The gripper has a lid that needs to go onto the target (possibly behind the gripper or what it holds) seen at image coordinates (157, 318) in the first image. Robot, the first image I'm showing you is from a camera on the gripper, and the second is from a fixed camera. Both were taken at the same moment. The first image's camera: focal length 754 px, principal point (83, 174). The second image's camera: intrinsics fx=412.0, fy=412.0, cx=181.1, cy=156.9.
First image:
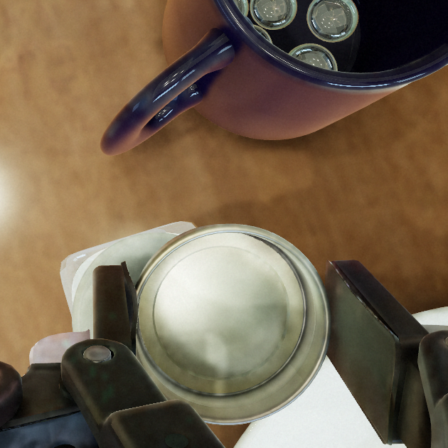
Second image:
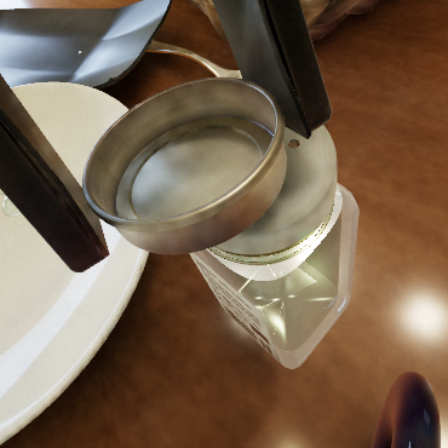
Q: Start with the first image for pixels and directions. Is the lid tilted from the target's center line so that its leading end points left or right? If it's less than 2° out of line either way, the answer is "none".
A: none
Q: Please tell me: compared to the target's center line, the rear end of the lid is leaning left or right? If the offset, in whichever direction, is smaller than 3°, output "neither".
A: neither
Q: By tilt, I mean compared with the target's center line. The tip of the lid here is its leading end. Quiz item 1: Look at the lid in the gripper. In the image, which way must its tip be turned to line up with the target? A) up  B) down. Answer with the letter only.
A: B
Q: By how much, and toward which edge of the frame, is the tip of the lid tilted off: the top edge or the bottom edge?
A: 11.4° toward the top edge
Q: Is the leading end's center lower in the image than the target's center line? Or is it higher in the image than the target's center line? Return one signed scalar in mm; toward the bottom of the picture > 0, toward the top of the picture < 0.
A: -2.1
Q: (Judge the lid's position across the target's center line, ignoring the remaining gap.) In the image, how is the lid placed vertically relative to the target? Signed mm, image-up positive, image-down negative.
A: +2.1 mm
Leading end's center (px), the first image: (219, 311)
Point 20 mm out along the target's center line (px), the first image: (167, 327)
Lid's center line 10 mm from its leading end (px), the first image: (228, 324)
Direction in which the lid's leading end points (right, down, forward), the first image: [-0.01, -0.10, 0.99]
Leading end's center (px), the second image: (195, 177)
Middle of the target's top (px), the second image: (246, 156)
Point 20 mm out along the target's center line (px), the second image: (230, 97)
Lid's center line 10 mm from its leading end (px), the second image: (178, 144)
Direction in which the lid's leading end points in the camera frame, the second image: [0.36, 0.71, 0.61]
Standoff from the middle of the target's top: 5.8 mm
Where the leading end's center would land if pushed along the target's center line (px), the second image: (201, 191)
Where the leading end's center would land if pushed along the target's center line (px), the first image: (215, 309)
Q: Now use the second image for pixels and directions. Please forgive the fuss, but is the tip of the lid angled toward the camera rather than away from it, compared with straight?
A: Yes
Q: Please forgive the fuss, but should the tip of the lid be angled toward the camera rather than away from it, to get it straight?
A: No
